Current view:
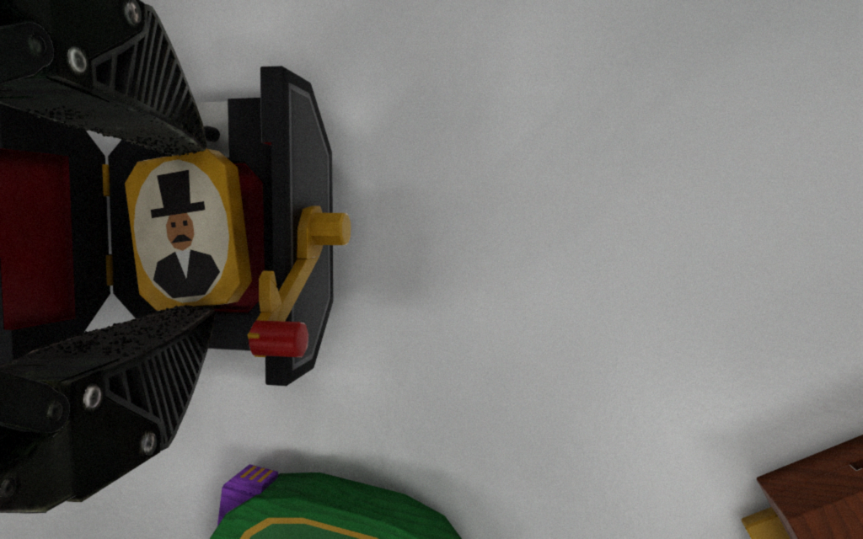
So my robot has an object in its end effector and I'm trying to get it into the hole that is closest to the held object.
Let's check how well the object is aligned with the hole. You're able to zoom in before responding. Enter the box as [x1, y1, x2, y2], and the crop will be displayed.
[50, 70, 340, 360]
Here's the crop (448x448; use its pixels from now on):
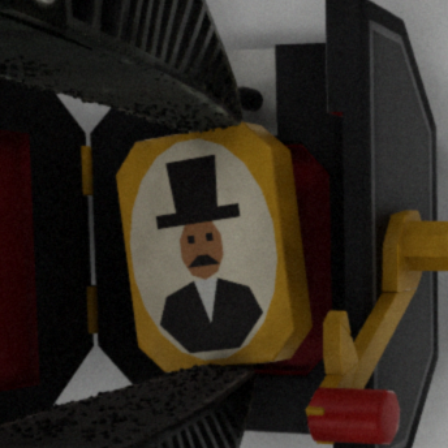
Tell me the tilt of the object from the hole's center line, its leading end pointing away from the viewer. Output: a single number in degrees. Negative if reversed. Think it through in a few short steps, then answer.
If it were straight, the object would be seen about 33° from end-on
It's seen about 37° from end-on
Its tail end leans 37 - 33 = 4° away from the viewer, so its leading end points toward the viewer
Final answer: -4
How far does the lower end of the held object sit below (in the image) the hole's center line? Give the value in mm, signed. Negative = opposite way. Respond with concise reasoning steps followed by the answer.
Leading end at (224, 250), hole at (244, 260)
Gap along the axis ≈ 8.2 mm
Pushed straight in, it lands at (246, 249)
Its miss has a component of 10.9 px toward the top of the picture
Scale that way ≈ 4.6 px/mm
Offset = 10.9 / 4.6 = 2.4 mm
Final answer: -2.4
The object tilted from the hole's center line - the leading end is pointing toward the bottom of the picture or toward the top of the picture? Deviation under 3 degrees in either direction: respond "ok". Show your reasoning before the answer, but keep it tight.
Leading end at (224, 250)
10 mm back along its center line: (191, 250)
If it were straight, that would be at (195, 251)
The difference has a component of 1.1 px toward the top of the picture
At about 5.04 px/mm, that's 1.1 / 5.04 = 0.2 mm
Its tail end leans asin(0.2 / 10) = 1° that way, so its leading end points toward the bottom of the picture
Final answer: ok
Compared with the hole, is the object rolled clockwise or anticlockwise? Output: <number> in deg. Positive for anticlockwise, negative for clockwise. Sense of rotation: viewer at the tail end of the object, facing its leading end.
8
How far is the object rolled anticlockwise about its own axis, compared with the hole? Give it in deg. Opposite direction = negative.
8
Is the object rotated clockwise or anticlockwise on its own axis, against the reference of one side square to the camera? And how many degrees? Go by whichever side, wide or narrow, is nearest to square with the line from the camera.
7 degrees anticlockwise
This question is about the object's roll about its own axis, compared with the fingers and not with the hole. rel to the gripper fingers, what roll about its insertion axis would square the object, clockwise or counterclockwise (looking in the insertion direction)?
clockwise
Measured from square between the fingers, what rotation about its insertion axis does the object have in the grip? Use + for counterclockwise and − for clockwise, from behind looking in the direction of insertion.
6°
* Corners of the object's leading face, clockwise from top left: (135, 149), (288, 121), (317, 355), (164, 371)
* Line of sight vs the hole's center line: 32 degrees
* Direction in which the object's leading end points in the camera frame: [0.28, -0.06, 0.96]
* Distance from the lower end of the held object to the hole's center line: 2.4 mm
